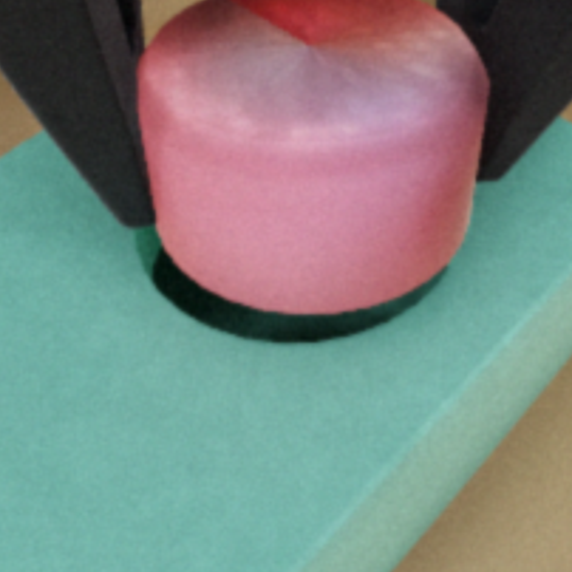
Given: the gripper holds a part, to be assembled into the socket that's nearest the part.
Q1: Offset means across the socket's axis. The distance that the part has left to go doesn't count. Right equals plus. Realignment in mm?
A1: -1.6 mm
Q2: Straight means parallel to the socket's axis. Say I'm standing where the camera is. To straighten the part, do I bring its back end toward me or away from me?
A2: Toward
